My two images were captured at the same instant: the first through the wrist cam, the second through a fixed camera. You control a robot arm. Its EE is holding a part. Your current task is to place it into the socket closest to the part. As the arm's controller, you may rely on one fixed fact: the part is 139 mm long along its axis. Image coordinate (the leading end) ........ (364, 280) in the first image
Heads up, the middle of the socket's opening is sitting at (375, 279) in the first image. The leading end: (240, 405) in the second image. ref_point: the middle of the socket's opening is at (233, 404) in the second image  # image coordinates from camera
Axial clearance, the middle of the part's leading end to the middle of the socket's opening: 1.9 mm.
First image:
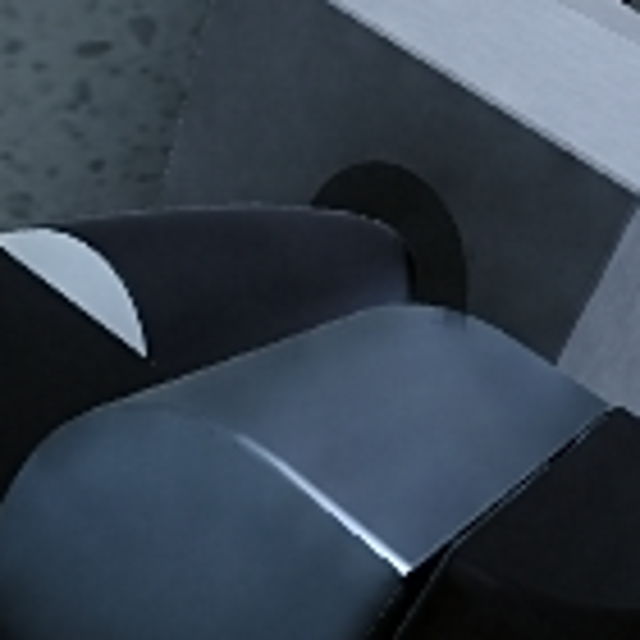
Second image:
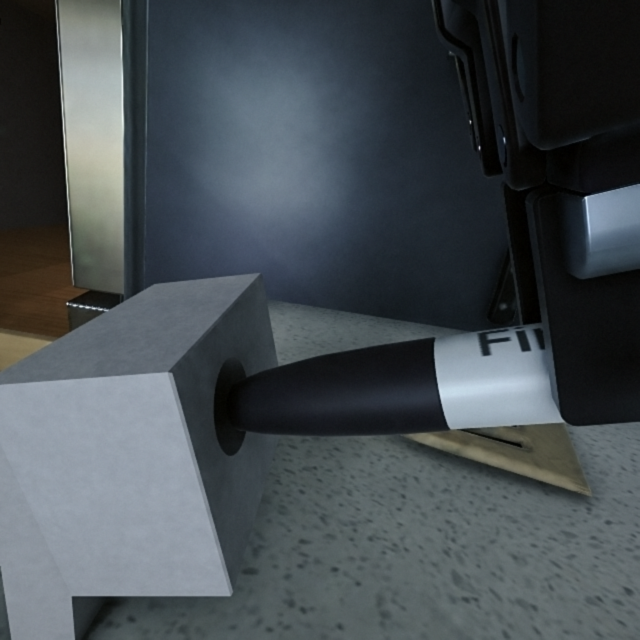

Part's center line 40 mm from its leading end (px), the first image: (139, 344)
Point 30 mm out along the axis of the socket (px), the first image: (171, 342)
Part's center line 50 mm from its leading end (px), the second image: (436, 382)
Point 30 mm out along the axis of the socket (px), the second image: (347, 397)
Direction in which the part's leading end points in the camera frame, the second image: [-0.92, 0.17, 0.35]
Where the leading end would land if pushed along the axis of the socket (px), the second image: (233, 405)
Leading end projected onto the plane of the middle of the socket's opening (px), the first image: (376, 276)
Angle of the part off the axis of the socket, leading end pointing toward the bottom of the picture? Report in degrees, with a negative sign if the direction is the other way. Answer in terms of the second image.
2.5
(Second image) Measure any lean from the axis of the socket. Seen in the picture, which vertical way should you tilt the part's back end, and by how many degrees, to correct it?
Down, 2.5°
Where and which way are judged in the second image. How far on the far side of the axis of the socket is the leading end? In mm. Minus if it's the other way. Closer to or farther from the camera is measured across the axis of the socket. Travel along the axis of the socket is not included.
-0.3
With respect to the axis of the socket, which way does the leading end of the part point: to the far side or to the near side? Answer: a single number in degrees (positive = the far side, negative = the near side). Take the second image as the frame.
13.7
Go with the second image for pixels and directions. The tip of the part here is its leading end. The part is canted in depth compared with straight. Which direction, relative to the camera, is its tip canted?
Away from the camera
